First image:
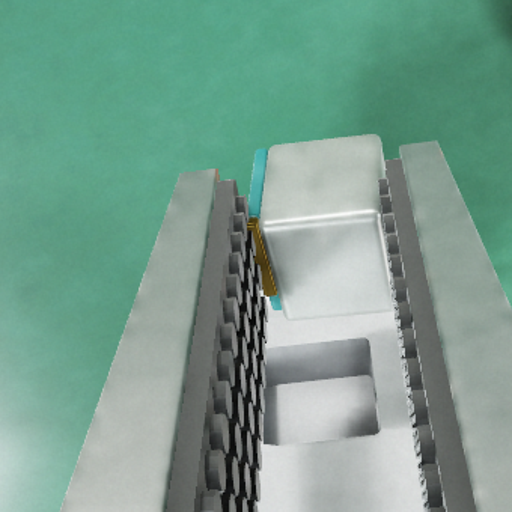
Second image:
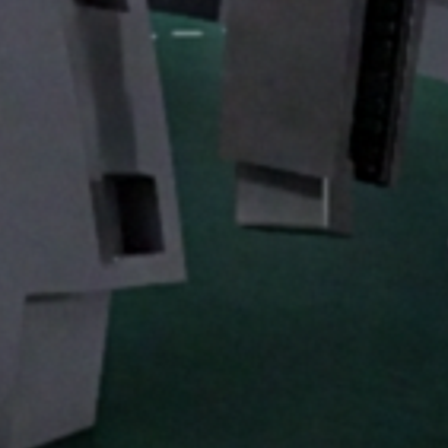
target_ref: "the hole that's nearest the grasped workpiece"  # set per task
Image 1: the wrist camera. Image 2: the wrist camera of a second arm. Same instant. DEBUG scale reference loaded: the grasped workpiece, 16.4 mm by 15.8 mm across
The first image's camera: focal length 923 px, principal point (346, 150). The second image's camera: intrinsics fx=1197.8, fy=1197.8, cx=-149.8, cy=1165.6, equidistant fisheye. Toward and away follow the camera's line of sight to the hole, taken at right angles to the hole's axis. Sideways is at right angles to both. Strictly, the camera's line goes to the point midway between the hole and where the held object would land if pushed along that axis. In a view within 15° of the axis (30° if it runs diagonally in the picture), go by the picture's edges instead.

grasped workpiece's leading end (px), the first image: (336, 275)
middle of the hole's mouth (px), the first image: (315, 389)
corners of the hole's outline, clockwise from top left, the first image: (254, 349), (368, 336), (381, 434), (255, 448)
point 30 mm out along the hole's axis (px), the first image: (296, 258)
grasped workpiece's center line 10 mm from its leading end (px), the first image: (324, 219)
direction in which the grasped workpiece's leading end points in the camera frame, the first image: [0.15, 0.78, 0.60]
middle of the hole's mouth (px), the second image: (134, 214)
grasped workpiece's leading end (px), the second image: (252, 190)
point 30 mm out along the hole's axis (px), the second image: (268, 209)
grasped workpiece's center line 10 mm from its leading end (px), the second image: (303, 192)
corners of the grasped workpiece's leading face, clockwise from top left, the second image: (232, 145), (269, 157), (270, 233), (234, 226)
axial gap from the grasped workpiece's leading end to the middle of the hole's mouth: 30.0 mm
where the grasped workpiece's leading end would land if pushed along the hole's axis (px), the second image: (117, 197)
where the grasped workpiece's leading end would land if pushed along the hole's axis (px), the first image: (350, 406)

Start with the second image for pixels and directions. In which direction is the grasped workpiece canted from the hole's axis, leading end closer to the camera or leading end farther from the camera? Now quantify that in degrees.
5° closer

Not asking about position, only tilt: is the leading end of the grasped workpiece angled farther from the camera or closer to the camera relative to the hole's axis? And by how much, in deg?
5° closer

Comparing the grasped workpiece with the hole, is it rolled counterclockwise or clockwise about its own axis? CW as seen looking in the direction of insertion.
clockwise

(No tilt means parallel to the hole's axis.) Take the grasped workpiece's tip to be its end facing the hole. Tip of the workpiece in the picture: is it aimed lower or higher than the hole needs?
higher

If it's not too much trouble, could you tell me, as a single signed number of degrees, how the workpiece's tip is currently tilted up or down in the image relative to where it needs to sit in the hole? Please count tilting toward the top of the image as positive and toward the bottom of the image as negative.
+3°

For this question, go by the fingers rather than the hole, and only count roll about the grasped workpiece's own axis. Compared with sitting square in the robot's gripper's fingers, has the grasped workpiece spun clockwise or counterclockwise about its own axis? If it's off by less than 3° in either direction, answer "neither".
clockwise

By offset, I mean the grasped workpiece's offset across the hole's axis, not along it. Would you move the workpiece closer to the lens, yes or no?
No

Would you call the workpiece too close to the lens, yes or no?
Yes

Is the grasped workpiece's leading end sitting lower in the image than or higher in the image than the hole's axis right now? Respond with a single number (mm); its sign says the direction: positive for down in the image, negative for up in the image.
-3.9

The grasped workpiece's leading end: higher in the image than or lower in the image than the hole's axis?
higher
